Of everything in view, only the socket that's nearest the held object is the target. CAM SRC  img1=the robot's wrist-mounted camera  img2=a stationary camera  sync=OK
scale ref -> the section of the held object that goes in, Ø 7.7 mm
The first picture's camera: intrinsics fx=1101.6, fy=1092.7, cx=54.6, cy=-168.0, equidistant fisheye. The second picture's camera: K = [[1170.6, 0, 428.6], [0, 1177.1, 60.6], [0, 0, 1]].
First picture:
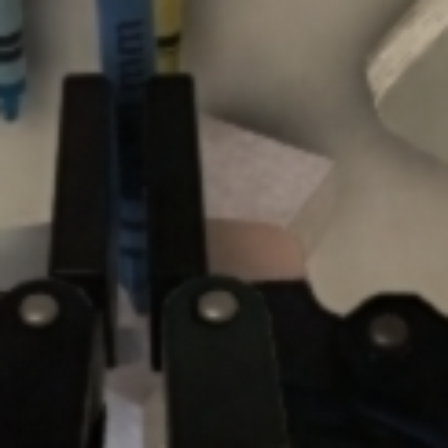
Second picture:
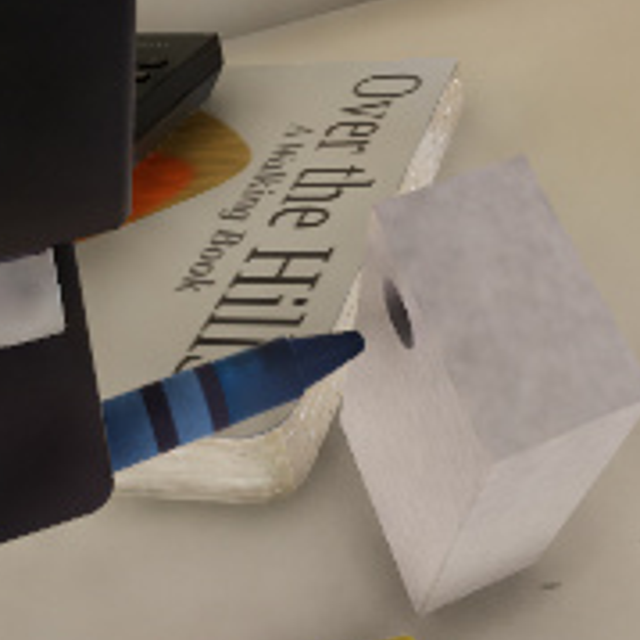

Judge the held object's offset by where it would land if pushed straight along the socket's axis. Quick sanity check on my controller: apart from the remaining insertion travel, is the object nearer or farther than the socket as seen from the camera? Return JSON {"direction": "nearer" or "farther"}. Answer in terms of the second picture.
{"direction": "farther"}
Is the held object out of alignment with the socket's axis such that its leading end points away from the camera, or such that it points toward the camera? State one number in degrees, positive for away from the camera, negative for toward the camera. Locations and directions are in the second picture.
+1
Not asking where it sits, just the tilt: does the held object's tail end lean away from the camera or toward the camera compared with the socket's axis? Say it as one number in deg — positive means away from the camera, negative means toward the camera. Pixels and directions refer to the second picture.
-1
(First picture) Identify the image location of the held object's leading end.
(142, 312)
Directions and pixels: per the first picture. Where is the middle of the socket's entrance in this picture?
(121, 345)
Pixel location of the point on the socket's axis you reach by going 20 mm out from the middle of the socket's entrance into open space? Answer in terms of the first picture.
(118, 268)
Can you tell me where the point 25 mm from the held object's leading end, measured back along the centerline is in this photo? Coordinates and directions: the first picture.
(137, 211)
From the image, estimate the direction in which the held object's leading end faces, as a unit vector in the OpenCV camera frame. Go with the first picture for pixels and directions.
[0.08, 0.91, 0.41]
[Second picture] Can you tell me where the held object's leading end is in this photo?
(363, 339)
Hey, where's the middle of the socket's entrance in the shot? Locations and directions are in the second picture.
(397, 313)
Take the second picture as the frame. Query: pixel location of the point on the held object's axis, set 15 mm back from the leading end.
(246, 383)
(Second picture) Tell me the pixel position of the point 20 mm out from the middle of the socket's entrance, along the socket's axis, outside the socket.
(236, 372)
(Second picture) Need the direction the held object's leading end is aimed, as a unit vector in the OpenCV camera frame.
[0.90, -0.27, 0.34]
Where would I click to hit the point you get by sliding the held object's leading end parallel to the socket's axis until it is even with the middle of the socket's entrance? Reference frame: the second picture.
(391, 328)
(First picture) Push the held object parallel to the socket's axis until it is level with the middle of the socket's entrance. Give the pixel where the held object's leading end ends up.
(142, 326)
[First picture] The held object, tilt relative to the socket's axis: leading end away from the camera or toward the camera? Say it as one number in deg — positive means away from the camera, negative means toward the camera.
0
